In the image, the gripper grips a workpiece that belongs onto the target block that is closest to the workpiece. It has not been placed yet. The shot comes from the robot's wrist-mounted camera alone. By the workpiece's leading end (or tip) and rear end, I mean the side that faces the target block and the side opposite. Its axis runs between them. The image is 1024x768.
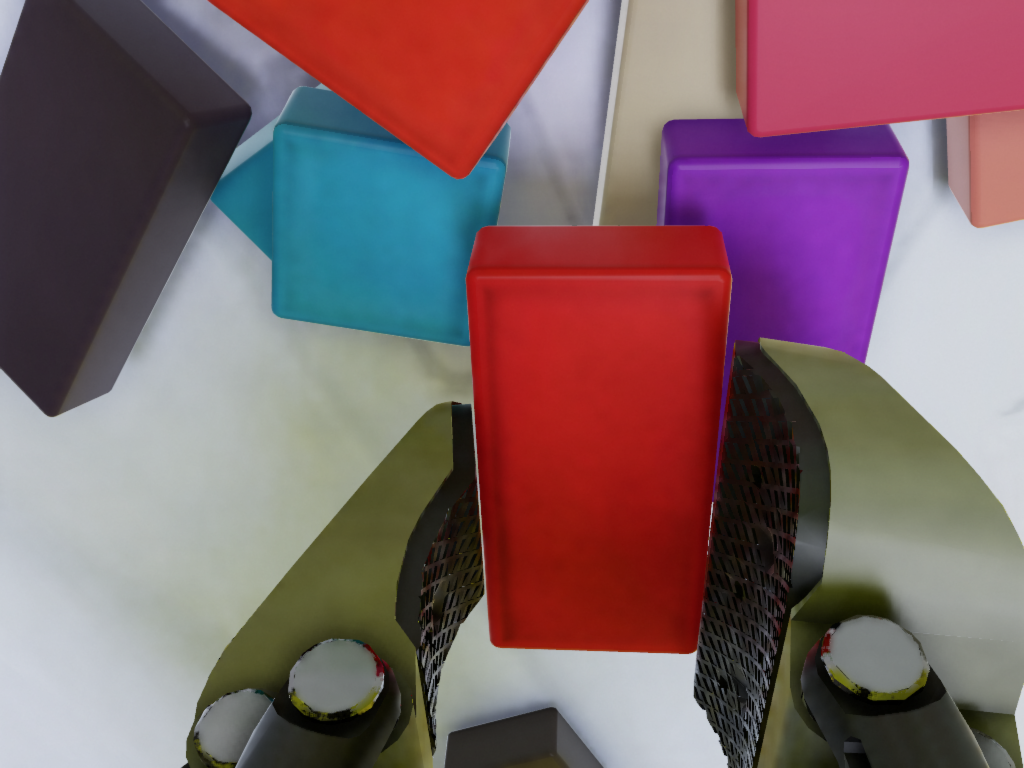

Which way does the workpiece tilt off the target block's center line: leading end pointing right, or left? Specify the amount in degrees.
0 deg
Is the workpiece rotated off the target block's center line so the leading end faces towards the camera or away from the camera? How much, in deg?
6 deg away
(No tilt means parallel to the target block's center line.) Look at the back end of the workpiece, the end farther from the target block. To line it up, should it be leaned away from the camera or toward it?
Away
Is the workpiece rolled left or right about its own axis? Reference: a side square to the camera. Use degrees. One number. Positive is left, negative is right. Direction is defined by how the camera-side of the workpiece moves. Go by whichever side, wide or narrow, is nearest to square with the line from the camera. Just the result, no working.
0
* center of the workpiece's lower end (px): (595, 427)
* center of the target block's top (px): (762, 355)
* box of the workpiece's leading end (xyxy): [475, 222, 723, 592]
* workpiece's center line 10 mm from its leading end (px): (595, 473)
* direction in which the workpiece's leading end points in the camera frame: [0.07, -0.54, 0.84]
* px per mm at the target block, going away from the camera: 5.6
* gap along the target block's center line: 11 mm
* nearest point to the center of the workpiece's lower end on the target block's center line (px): (774, 408)
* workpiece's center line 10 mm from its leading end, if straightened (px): (596, 479)
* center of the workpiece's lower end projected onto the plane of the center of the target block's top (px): (594, 374)
